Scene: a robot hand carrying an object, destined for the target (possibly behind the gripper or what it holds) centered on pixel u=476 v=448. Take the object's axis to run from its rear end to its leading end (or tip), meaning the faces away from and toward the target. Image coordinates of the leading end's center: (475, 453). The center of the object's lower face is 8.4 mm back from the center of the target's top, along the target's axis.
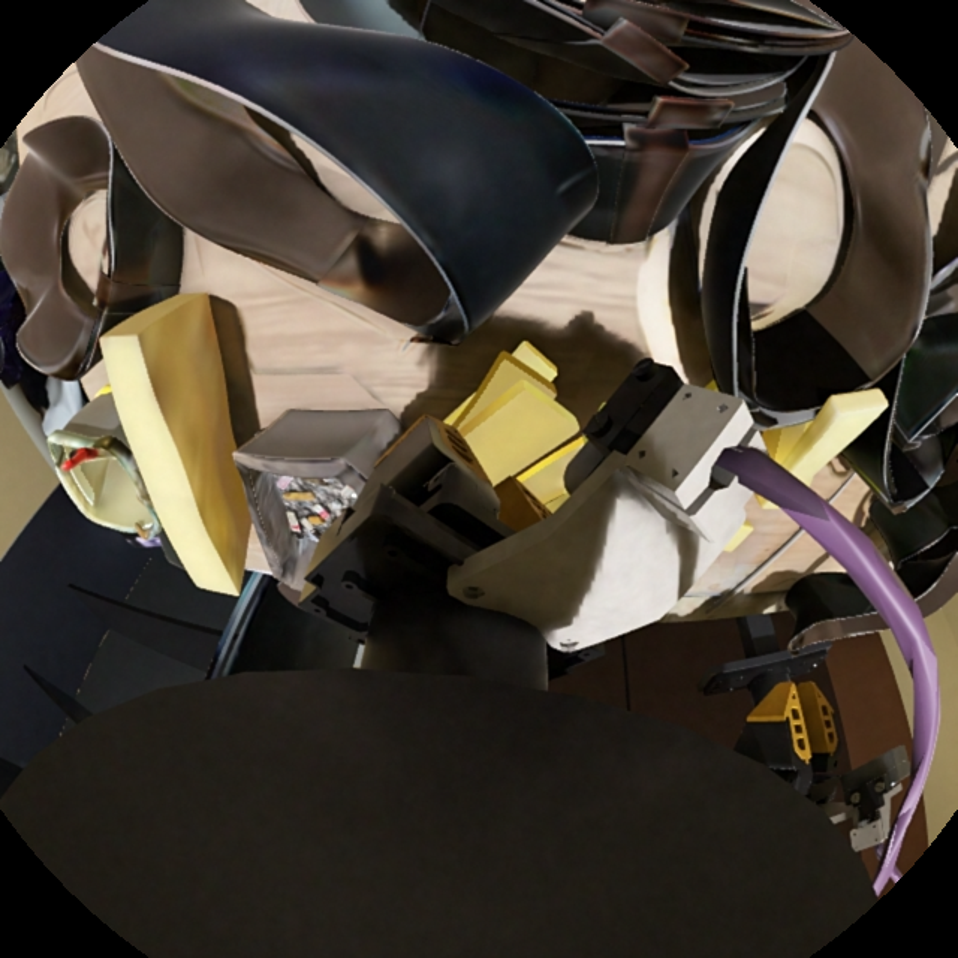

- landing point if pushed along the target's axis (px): (477, 443)
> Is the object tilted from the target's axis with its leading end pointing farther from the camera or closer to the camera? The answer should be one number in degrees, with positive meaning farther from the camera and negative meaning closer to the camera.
-1
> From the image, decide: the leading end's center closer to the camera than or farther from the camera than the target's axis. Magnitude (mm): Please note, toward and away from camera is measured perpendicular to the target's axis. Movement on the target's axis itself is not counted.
3 mm closer
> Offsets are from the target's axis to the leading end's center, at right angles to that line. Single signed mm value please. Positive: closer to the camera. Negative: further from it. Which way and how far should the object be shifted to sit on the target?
-3
